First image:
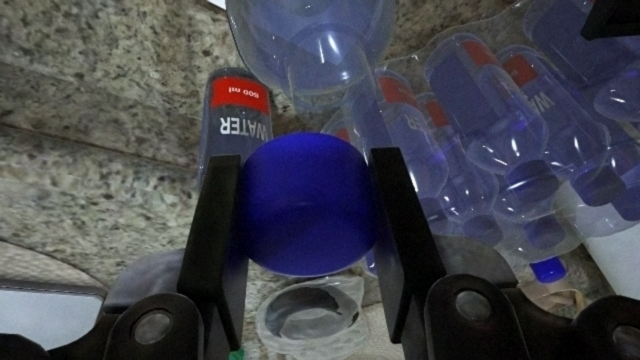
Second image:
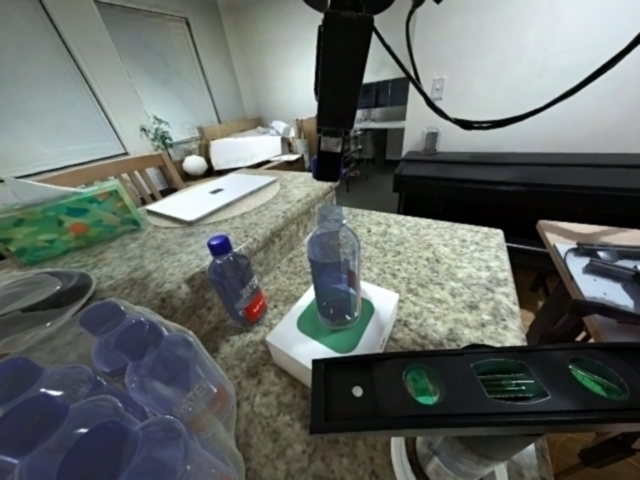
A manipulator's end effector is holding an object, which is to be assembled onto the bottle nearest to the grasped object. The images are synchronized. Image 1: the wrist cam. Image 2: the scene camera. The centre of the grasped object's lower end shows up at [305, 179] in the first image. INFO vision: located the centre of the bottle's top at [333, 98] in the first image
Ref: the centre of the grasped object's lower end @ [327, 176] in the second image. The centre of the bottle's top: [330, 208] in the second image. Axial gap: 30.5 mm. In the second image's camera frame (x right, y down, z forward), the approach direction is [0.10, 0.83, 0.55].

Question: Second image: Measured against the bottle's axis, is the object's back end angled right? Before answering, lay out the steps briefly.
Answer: Leading end at [327, 176]
10 mm back along its center line: [327, 166]
If it were straight, that would be at [326, 166]
The difference has a component of 0.4 px right
At about 1.01 px/mm, that's 0.4 / 1.01 = 0.4 mm
Its back end leans asin(0.4 / 10) = 2° that way, so its leading end points left
=> Yes
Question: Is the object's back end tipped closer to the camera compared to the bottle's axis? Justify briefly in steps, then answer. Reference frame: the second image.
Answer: If it were straight, the object would be seen about 73° from end-on
It's seen about 77° from end-on
Its back end leans 77 - 73 = 4° farther from the camera, so its leading end points closer to the camera
=> No
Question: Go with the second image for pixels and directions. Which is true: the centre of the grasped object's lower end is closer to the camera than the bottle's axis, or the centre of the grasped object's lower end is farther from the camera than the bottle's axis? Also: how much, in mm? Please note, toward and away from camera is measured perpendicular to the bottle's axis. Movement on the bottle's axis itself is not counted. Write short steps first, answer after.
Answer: The second image: leading end at [327, 176], bottle at [330, 208]
The first image: leading end at [305, 179], bottle at [333, 98]
Let g be the gap along the axis, d the offset away from the second image's camera, and s the offset to the right in the second image
s ≈ 0.2 mm
In the second image it looks 32.7 mm out along the axis: 0.9 g + 0.43 d = 32.7
In the first image it looks -11.7 mm across the axis (right is positive): -0.97 d + 0.23 s = -11.7
Solving: g = 30.5 mm, d = 12.1 mm
=> Farther, 12.1 mm
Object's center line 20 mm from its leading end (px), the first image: [309, 249]
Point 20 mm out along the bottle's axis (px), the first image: [346, 145]
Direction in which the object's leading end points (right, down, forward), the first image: [-0.07, -0.74, 0.67]
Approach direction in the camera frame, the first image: [-0.14, -0.76, 0.63]
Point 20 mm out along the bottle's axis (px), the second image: [328, 190]
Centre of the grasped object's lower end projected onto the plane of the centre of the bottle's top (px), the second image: [329, 204]
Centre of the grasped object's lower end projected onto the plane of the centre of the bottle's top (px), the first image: [293, 101]
